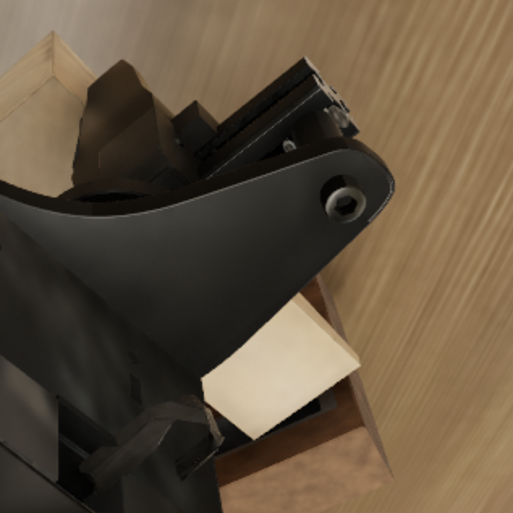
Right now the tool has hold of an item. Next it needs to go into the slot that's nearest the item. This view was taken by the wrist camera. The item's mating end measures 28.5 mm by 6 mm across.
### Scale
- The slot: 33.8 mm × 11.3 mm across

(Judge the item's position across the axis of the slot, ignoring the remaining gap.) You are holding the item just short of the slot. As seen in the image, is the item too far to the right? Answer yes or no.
Yes
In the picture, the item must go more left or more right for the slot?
More left
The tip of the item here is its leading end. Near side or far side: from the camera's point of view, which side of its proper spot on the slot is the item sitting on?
Near side
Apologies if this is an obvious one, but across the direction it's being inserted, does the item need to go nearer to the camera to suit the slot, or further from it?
further
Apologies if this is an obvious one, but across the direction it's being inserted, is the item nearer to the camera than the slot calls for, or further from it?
nearer
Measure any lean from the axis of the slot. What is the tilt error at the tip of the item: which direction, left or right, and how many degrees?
Right, 13°
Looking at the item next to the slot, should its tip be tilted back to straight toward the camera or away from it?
Its tip should be tilted back away from the camera.
